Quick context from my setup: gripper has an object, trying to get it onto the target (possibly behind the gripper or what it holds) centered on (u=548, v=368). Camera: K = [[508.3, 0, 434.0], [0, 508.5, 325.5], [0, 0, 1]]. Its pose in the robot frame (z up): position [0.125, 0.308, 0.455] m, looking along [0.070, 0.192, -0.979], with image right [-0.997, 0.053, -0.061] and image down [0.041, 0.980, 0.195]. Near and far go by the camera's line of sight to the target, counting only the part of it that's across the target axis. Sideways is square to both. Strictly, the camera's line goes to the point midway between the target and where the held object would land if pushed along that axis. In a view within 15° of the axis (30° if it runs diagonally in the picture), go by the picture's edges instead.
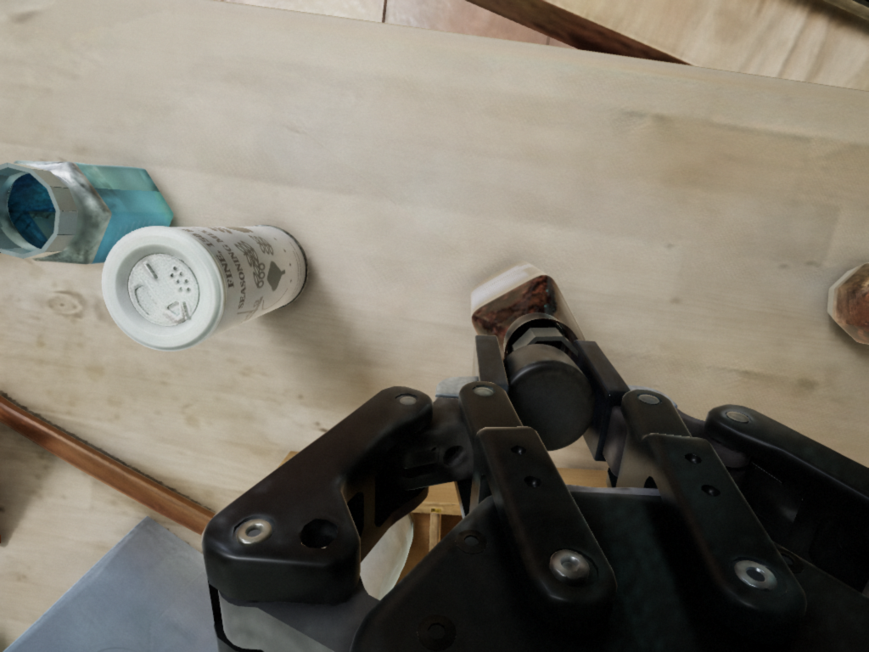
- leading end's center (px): (536, 384)
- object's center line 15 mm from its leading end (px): (545, 403)
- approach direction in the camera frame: [0.06, -0.19, 0.98]
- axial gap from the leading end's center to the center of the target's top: 3 mm
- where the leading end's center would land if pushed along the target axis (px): (534, 381)
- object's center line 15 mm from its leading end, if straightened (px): (543, 400)

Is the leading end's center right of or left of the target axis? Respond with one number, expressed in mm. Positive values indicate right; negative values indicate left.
-6

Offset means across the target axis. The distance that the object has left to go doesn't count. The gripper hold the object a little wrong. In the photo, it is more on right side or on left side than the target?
Left side

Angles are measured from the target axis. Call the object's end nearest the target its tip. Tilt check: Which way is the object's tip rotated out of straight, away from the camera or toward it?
The tip is rotated 4° toward the camera.

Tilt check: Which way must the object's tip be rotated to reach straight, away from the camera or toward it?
The tip must be rotated 4° away from the camera.

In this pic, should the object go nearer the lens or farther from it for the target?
Nearer

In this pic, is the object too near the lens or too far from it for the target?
Too far

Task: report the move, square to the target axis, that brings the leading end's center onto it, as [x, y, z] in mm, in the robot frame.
[-4.5, -4.2, 0.0]

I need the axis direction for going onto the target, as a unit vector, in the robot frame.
[0.00, 0.00, -1.00]
